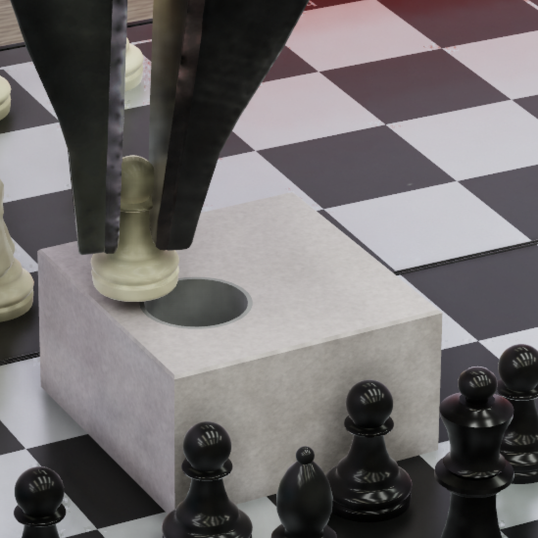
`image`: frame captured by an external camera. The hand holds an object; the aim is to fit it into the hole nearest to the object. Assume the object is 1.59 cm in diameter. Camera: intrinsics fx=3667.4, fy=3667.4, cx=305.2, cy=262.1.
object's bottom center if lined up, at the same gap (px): (196, 288)

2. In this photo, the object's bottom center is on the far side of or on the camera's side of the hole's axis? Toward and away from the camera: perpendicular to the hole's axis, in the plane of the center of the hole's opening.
far side
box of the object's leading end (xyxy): [92, 262, 178, 302]
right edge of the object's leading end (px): (178, 281)
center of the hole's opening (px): (196, 302)
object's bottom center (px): (135, 282)
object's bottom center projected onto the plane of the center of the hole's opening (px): (135, 296)
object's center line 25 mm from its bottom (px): (132, 157)
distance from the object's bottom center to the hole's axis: 11.1 mm
